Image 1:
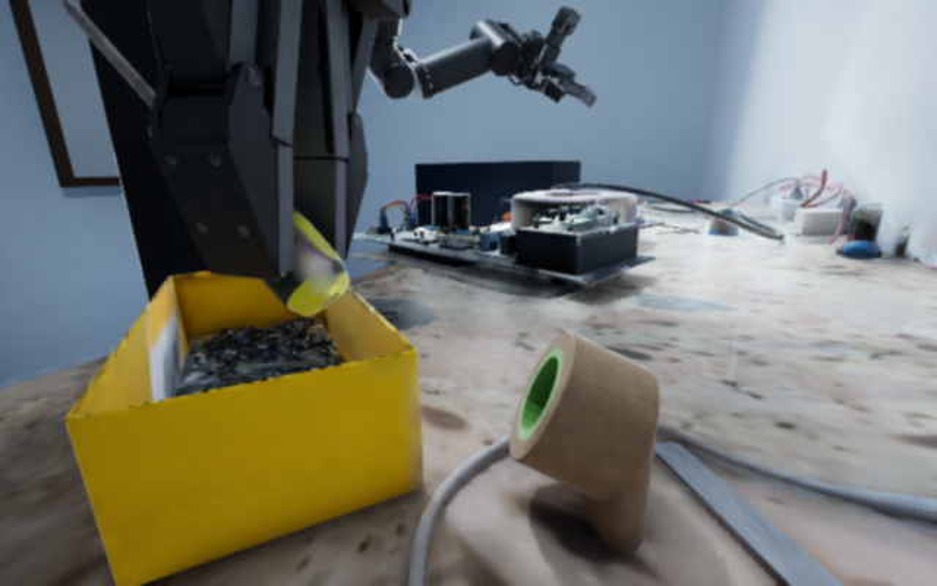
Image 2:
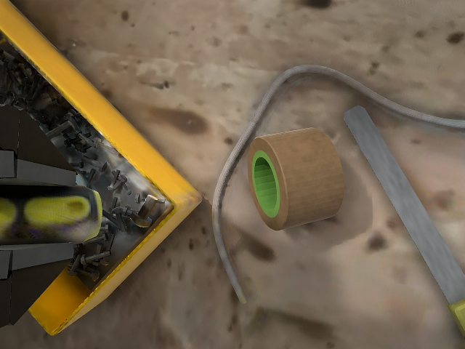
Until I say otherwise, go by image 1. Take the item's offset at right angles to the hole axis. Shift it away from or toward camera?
Toward
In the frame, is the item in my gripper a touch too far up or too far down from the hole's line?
down
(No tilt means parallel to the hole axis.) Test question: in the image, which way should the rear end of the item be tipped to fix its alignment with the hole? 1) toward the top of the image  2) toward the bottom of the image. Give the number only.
2
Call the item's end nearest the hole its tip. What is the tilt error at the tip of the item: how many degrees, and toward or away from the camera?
2° toward the camera
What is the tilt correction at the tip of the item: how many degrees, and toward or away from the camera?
2° away from the camera
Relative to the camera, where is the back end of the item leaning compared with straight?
Away from the camera
